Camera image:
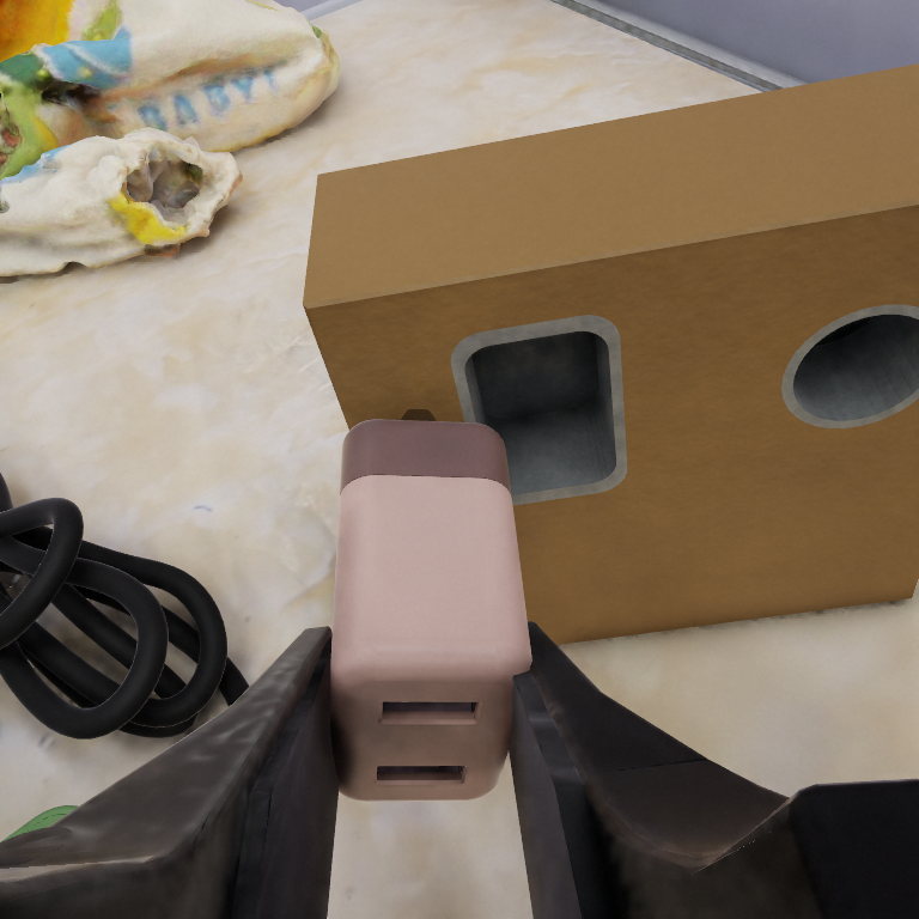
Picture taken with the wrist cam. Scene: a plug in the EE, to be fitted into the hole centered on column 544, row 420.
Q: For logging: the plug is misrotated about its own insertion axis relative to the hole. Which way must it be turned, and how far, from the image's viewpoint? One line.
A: counterclockwise 16 degrees
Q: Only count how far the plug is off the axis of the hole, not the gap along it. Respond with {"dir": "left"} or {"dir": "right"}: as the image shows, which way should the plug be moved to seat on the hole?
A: {"dir": "right"}
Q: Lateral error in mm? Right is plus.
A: -25 mm
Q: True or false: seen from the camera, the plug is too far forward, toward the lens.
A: True
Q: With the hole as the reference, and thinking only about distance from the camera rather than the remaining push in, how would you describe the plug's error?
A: Closer to the camera than the target
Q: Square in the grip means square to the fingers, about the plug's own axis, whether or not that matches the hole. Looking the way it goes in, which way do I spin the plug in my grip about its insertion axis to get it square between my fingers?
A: Counterclockwise
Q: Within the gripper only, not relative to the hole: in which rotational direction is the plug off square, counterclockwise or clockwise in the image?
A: Clockwise
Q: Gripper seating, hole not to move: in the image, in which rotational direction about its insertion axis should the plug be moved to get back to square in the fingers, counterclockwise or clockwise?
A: Counterclockwise
